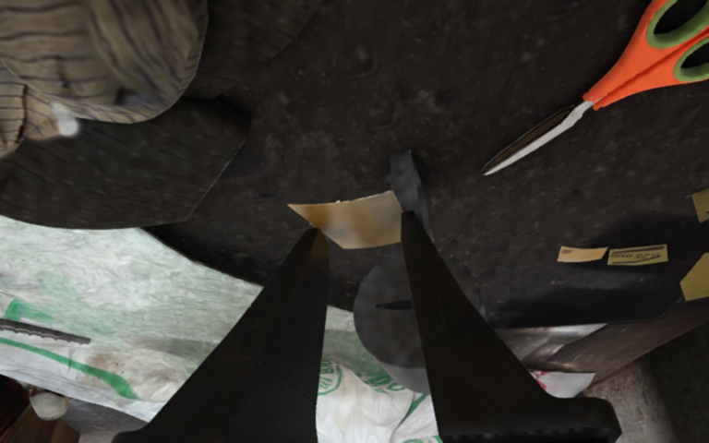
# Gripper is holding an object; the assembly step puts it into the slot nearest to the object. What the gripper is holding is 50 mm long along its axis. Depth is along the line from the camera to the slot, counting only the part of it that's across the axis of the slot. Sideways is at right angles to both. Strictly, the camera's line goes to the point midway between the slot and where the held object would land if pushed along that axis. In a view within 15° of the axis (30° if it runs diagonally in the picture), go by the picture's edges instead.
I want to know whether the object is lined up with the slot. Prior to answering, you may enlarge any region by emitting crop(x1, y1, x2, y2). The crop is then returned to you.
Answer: crop(270, 90, 550, 370)
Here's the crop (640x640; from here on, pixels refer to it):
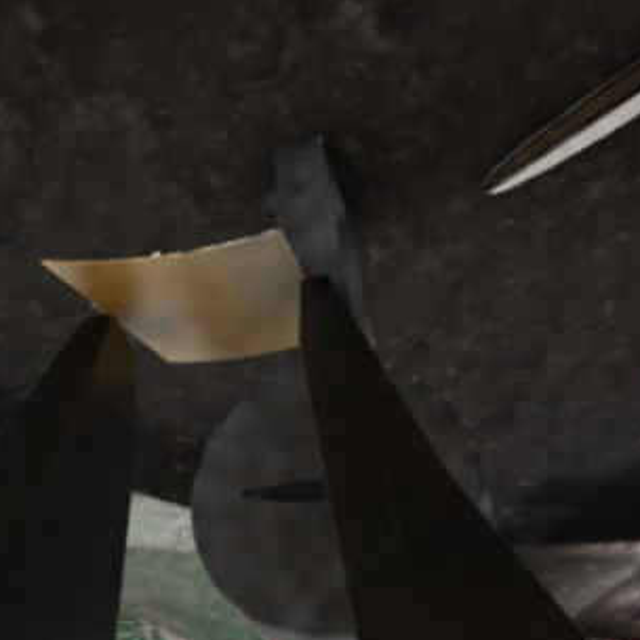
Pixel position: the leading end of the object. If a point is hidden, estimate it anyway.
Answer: (250, 352)
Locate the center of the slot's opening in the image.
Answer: (329, 488)
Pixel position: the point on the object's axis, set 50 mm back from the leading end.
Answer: (136, 247)
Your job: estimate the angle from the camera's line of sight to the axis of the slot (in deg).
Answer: 28°
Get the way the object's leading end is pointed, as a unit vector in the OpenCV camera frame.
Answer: [0.32, 0.29, 0.90]
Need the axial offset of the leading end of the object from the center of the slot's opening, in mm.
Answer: 21.3 mm
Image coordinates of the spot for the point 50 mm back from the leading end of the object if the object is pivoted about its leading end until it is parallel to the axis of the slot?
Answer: (136, 143)
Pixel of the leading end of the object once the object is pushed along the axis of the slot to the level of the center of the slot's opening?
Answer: (284, 414)
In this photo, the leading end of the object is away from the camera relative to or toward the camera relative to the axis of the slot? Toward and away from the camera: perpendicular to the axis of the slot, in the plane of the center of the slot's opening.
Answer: Away
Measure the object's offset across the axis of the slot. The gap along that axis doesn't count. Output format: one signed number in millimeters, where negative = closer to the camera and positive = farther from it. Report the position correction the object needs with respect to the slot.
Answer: -16.9
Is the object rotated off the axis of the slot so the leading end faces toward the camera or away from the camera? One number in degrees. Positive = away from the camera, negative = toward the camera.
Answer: 16
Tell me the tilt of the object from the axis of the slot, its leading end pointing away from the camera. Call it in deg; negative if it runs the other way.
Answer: 16
